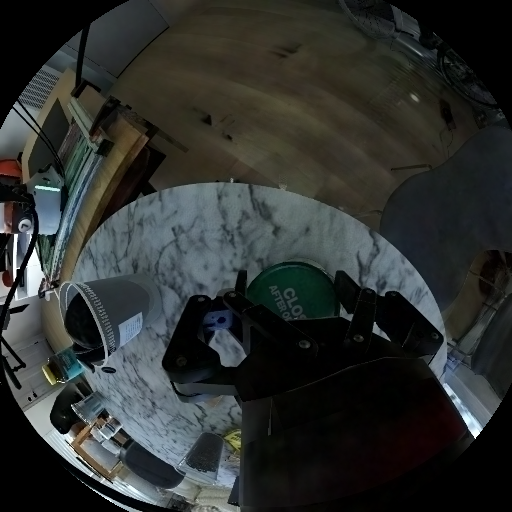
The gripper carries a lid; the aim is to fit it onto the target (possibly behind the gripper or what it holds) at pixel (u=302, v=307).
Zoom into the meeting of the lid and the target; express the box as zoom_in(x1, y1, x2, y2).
zoom_in(190, 210, 400, 420)
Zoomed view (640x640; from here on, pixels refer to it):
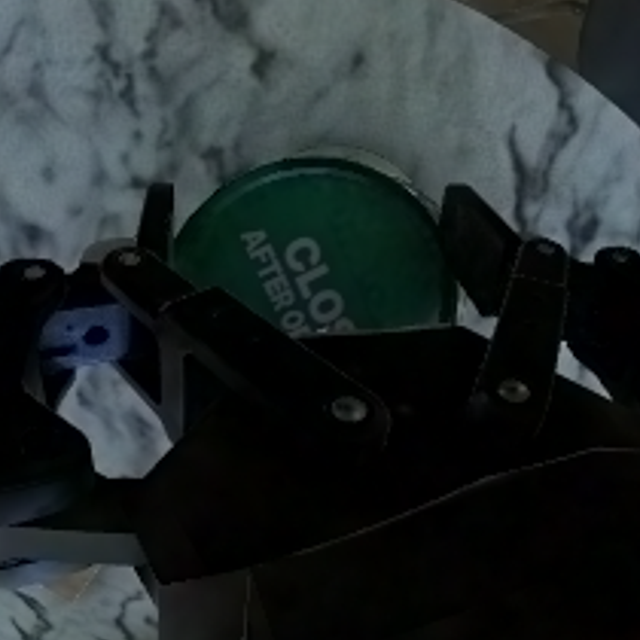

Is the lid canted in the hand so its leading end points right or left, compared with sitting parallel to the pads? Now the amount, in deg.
Can't tell exactly from this view: probably between 23° left and 6° right. A closer look or another angle would help.

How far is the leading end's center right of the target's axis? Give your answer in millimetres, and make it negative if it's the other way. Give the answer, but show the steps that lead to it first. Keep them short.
Leading end at [308, 310], target at [341, 297]
Gap along the axis ≈ 22.7 mm
Pushed straight on, it lands at [309, 282]
Its miss has a component of 31.8 px left
Scale that way ≈ 3.08 px/mm
Offset = 31.8 / 3.08 = 10.3 mm
Answer: -10.3

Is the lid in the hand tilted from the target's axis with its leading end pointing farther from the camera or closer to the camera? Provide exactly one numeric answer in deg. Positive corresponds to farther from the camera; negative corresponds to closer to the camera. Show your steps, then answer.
Leading end at [308, 310]
10 mm back along its center line: [315, 317]
If it were straight, that would be at [308, 324]
The difference has a component of 5.3 px closer to the camera
At about 3.34 px/mm, that's 5.3 / 3.34 = 1.6 mm
Its tail end leans asin(1.6 / 10) = 9° that way, so its leading end points farther from the camera
Answer: +9

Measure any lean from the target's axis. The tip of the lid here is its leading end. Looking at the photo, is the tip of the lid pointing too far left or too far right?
It's pointing too far left.

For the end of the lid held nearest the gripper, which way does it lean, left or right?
right

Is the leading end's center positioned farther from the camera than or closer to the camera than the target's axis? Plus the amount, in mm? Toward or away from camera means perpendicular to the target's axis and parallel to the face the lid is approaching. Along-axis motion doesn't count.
closer, 5.8 mm

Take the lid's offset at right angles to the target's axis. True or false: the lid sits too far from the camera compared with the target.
False

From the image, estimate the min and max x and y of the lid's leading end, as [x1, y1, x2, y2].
[156, 157, 447, 447]

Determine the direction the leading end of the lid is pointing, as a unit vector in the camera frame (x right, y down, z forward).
[-0.01, 0.06, 1.00]

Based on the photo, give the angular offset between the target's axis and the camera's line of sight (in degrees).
22°

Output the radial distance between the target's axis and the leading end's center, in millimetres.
11.8 mm
